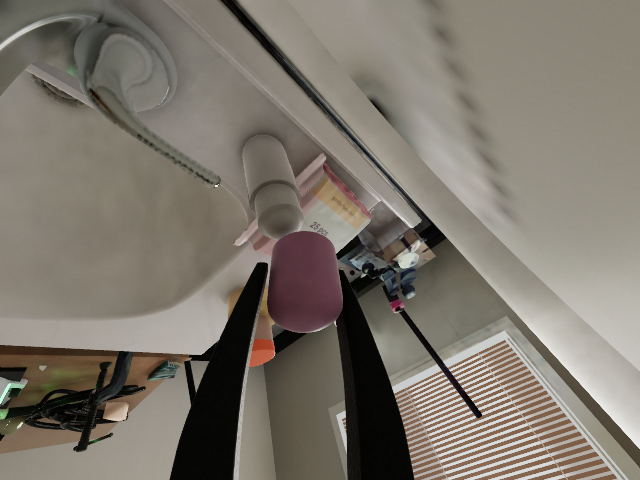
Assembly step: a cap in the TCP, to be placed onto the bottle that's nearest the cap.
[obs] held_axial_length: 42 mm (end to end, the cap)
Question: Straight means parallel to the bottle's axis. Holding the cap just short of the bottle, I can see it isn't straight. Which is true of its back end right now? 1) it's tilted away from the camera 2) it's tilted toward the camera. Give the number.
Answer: 2

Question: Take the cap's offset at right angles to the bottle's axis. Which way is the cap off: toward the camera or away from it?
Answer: Away from the camera, 1.4 mm.

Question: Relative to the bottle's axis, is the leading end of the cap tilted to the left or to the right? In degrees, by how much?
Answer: right, 11°

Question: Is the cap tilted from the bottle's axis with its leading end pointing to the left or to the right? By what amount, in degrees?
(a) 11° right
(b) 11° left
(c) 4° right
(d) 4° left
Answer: a

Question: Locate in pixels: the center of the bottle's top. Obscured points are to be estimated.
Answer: (284, 234)

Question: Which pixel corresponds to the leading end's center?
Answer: (304, 255)

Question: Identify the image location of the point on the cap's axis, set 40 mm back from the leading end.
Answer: (305, 317)

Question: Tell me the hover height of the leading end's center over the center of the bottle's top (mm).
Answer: 19.8 mm

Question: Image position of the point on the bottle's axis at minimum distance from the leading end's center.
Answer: (290, 257)

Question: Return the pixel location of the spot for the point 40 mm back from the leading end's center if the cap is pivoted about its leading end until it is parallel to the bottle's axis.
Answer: (323, 318)

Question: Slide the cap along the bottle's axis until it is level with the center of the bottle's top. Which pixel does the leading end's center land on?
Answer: (296, 232)
